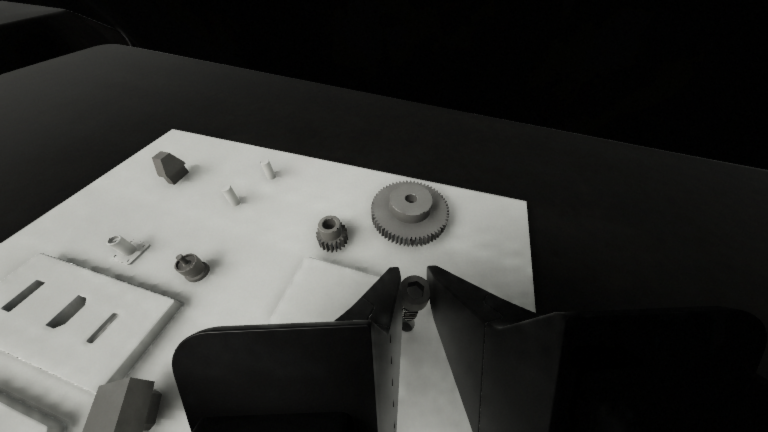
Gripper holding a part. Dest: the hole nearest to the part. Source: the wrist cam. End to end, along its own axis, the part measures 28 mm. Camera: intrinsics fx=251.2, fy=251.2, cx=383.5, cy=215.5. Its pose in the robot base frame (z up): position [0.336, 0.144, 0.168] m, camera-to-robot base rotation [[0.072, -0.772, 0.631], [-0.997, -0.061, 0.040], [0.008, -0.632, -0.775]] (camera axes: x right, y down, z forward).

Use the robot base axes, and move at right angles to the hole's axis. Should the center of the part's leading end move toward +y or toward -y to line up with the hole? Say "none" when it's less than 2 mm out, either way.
none

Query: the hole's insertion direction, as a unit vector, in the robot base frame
[0.00, 0.00, -1.00]

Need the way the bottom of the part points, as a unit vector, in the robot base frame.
[0.01, 0.01, -1.00]

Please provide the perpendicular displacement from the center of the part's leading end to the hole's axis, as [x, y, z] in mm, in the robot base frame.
[1.4, -0.6, 0.0]

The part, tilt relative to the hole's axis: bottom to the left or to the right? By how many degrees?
left, 0.5°

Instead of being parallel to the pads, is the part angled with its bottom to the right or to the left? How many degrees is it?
left, 2.8°

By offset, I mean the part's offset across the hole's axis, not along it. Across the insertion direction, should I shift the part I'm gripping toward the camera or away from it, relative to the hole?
I should shift it away from the camera.

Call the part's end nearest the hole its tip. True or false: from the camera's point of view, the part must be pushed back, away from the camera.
True

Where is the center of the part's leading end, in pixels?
[409, 312]

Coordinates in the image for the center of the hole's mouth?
[406, 323]

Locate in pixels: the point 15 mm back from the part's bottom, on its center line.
[412, 301]

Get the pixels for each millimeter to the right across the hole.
1.8

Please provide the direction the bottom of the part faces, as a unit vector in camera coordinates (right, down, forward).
[-0.01, 0.63, 0.78]

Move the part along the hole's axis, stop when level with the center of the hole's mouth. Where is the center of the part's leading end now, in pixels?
[405, 325]

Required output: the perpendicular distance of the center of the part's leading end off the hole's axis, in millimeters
1.5 mm
